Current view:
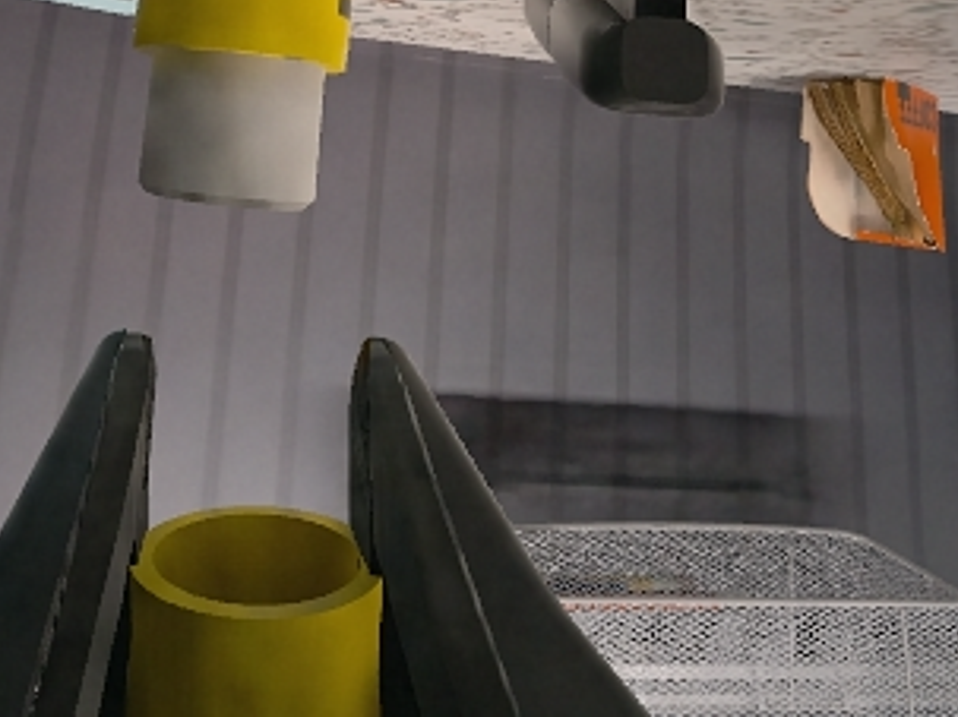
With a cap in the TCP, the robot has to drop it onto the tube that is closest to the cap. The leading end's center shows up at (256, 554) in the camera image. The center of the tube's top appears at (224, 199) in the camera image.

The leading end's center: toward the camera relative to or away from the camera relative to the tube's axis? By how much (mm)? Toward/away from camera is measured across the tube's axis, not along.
Unclear from this view: probably between 12.0 mm toward and 6.0 mm away. I'd look again from closer, or from another side.
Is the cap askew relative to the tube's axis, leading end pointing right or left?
left
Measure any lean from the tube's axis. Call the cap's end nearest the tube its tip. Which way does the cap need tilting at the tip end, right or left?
Right
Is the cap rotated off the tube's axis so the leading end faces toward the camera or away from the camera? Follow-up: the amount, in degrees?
away, 2.4 deg
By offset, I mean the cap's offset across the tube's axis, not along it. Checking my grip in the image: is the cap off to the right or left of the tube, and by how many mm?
Right, 6.8 mm
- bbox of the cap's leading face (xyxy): [129, 505, 385, 618]
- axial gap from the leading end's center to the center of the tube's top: 34.2 mm
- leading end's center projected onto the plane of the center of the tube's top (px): (285, 206)
